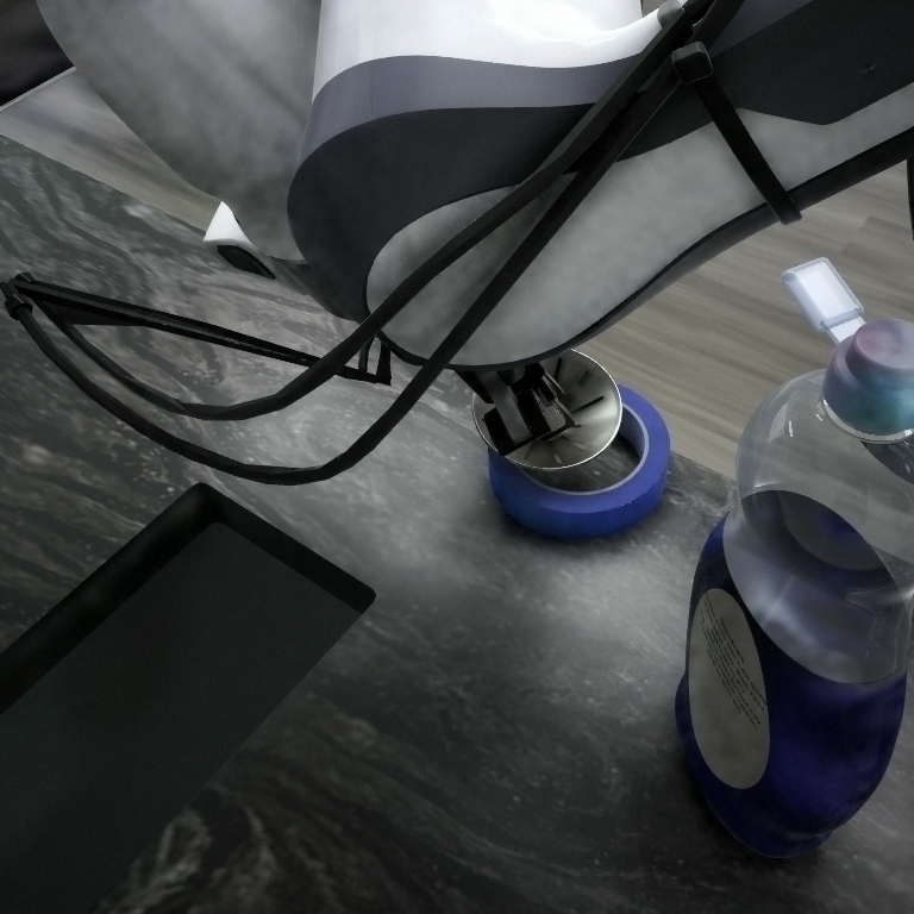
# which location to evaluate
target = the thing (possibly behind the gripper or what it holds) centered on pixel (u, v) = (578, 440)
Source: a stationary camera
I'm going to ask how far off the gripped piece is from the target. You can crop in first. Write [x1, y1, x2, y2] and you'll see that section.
[360, 300, 660, 600]
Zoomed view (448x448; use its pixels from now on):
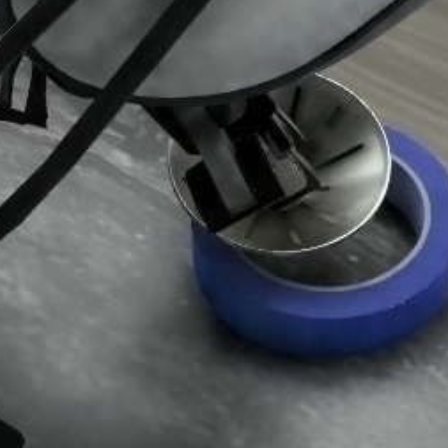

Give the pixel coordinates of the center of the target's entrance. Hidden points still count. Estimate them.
(325,210)

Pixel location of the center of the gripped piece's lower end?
(276,181)

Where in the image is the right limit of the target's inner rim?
(425,211)

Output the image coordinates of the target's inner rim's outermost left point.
(226,208)

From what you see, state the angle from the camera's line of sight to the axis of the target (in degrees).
42

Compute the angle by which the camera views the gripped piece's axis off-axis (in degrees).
33

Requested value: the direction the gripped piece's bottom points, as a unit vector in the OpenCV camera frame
[0.02, 0.52, 0.86]

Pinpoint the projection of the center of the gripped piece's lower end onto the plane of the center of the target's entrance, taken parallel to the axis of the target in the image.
(276,198)

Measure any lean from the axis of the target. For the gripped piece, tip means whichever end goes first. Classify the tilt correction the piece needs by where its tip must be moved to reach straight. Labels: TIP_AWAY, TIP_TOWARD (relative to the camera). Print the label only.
TIP_TOWARD

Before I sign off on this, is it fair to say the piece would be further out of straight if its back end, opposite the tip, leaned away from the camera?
No

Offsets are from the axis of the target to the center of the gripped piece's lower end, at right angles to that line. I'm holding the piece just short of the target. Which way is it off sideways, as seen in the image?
Left.

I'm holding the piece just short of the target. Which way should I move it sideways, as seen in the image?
Right.

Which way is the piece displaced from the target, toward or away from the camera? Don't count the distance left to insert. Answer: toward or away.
away

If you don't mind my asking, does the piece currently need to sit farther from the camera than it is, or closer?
closer

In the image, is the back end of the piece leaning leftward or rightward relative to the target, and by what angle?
Rightward, 3°
